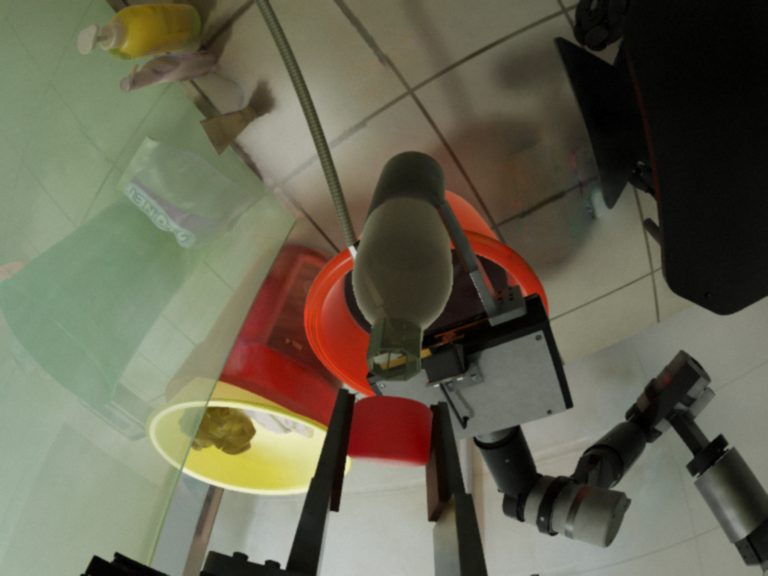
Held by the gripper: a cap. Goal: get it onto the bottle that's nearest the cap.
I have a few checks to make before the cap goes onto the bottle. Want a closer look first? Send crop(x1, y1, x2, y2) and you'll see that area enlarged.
crop(310, 280, 530, 500)
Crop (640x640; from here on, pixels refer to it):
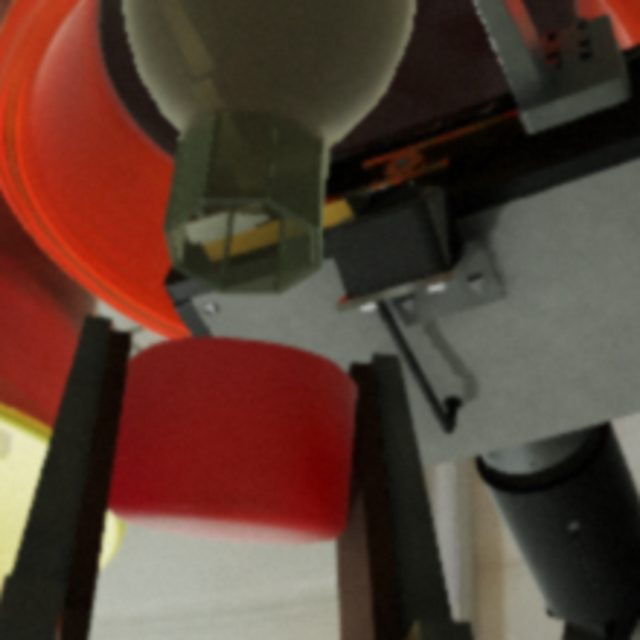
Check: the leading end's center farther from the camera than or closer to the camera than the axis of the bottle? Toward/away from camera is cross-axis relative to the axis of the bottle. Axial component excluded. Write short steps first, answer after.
Leading end at [242, 367], bottle at [242, 249]
Gap along the axis ≈ 26.7 mm
Pushed straight on, it lands at [254, 220]
Its miss has a component of 30.1 px closer to the camera
Scale that way ≈ 4.11 px/mm
Offset = 30.1 / 4.11 = 7.3 mm
Final answer: closer
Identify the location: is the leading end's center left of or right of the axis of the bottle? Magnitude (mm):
right, 1.4 mm
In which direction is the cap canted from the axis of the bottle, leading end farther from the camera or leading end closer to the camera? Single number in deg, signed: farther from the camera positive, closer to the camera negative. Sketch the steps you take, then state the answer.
If it were straight, the cap would be seen about 57° from end-on
It's seen about 75° from end-on
Its rear end leans 75 - 57 = 18° farther from the camera, so its leading end points closer to the camera
Final answer: -18
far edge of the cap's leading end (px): [239, 393]
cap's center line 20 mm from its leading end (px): [226, 510]
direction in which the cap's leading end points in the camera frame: [0.11, -0.83, 0.55]
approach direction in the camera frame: [0.09, -0.62, 0.78]
